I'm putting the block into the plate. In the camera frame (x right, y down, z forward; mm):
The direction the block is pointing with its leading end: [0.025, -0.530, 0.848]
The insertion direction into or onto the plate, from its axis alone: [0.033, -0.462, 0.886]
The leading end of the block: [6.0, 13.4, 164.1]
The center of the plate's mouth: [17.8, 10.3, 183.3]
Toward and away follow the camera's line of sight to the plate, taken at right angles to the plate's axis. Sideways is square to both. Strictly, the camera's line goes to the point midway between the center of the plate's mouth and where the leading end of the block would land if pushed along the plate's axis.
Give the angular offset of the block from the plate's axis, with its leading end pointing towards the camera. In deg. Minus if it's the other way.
4
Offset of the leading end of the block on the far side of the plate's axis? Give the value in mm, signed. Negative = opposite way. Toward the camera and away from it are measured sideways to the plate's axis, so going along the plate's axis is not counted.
-7.1
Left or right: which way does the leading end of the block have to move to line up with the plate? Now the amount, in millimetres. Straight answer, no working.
10.7 mm right
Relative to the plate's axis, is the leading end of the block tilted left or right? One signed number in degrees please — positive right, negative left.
0
